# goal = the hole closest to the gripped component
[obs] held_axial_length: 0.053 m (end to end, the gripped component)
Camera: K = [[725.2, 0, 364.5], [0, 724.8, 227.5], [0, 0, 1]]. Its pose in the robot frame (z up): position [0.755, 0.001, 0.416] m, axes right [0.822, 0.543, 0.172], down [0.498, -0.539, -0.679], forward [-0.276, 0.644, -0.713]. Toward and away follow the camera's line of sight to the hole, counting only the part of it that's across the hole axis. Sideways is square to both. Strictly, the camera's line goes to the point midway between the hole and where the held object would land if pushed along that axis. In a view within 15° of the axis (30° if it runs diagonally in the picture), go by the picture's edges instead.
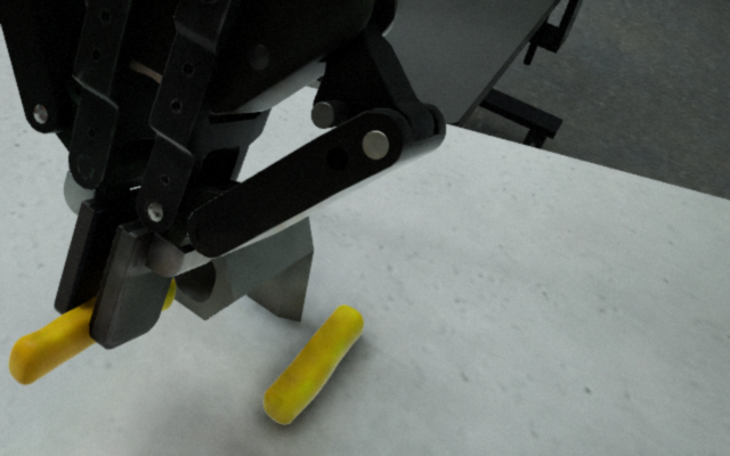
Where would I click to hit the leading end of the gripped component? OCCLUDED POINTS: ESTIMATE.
(166, 285)
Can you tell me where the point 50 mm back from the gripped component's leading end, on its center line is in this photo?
(26, 359)
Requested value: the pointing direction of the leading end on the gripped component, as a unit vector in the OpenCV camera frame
[0.48, -0.31, 0.82]
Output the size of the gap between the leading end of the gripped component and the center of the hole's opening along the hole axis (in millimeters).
3.8 mm
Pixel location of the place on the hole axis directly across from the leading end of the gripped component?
(186, 278)
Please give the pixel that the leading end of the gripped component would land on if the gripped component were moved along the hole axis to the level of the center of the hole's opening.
(174, 281)
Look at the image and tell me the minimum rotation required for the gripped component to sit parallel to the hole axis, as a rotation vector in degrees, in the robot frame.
[0, 0, 1]
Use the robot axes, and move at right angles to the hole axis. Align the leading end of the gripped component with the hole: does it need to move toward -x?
no
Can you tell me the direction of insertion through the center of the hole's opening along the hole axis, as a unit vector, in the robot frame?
[0.00, 0.96, -0.29]
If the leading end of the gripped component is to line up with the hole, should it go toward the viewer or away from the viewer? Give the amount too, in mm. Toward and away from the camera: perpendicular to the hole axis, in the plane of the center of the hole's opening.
toward, 9.3 mm
